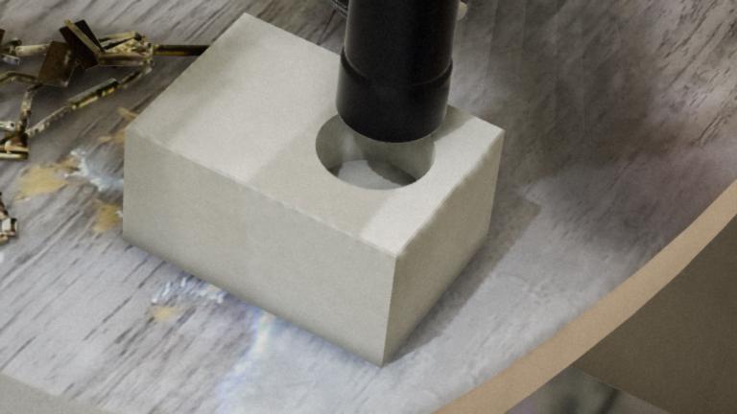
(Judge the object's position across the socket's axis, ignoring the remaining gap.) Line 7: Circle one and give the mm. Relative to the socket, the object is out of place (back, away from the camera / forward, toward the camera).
Back, away from the camera, 12 mm
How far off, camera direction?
12 mm too far from the camera.
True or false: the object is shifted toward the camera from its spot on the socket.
False
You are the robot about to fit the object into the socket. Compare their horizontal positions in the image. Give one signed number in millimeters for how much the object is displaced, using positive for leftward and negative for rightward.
-2 mm
